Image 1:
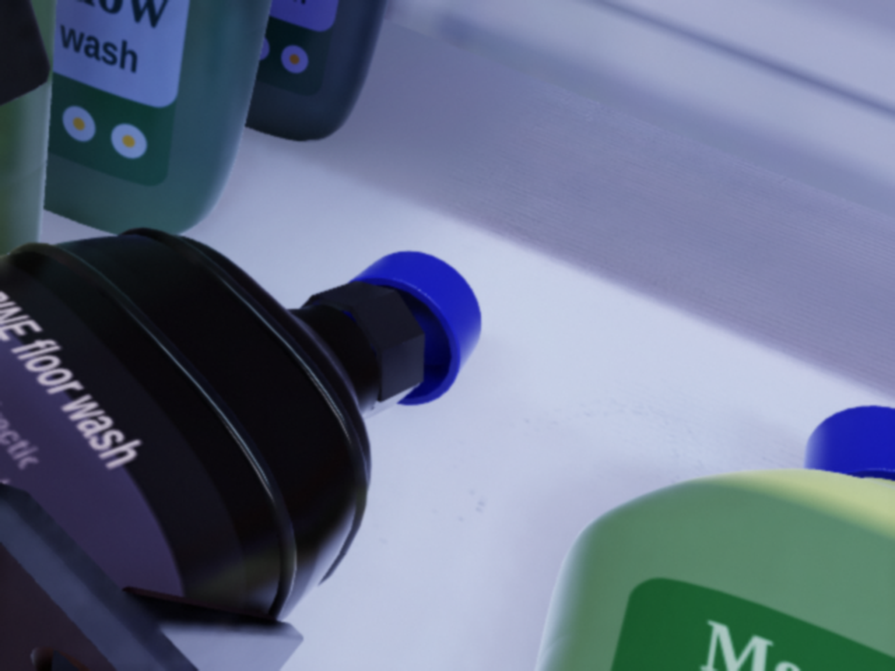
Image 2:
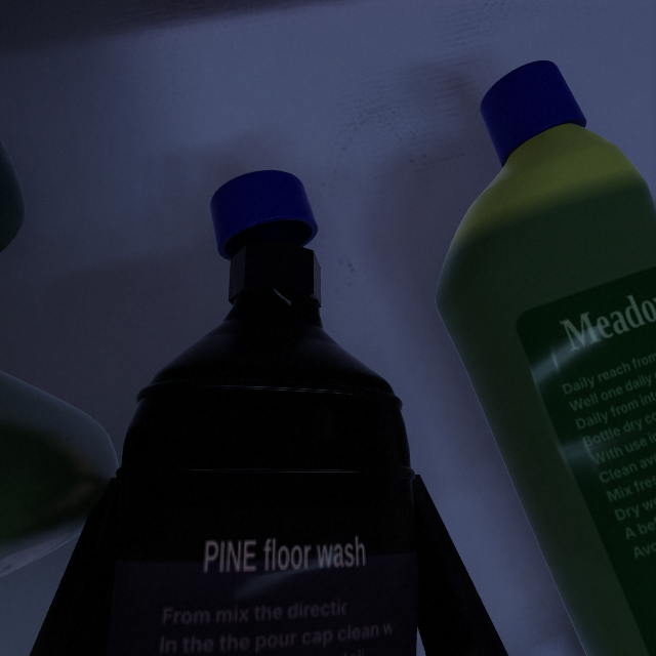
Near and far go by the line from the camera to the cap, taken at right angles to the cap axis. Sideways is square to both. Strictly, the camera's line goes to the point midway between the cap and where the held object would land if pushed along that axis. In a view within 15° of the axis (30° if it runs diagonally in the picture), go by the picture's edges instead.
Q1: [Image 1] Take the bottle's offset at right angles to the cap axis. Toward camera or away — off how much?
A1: 5.3 mm toward the camera.
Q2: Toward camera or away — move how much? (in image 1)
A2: 5.3 mm away from the camera.
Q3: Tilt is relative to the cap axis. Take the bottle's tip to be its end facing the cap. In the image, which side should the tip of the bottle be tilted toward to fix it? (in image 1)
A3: Left
